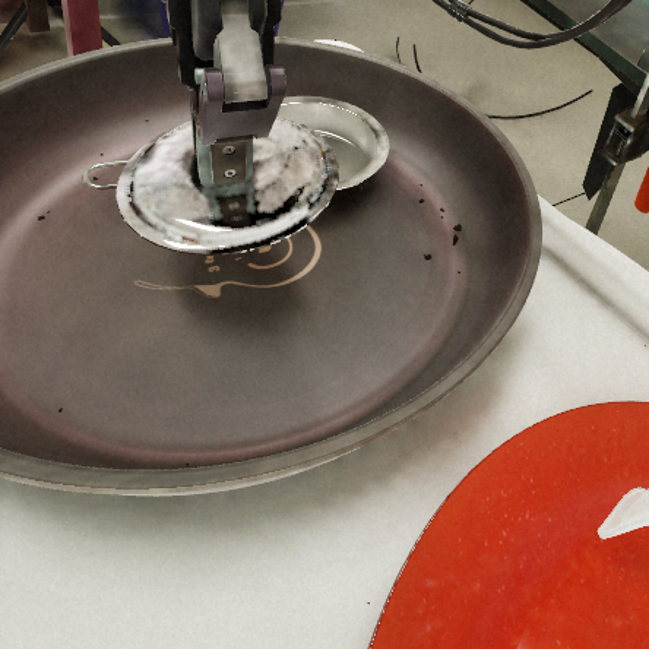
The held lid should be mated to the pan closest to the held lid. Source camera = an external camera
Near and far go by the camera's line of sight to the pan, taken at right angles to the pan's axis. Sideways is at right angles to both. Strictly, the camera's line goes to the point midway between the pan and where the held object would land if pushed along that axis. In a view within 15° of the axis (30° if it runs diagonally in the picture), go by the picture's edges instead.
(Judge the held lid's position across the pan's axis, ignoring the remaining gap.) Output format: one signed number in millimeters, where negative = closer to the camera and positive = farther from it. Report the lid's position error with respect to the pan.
-14
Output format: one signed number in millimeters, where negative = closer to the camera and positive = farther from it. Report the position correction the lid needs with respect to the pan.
14
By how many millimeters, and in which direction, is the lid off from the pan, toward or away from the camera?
14 mm toward the camera
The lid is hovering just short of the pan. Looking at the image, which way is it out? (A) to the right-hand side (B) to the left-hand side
B
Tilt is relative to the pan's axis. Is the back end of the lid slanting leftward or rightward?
It slants leftward.
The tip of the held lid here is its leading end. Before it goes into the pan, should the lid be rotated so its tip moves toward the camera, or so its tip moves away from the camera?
It should be rotated so its tip moves toward the camera.
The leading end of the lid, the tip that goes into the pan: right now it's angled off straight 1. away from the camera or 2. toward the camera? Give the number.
1
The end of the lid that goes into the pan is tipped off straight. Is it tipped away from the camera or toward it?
away
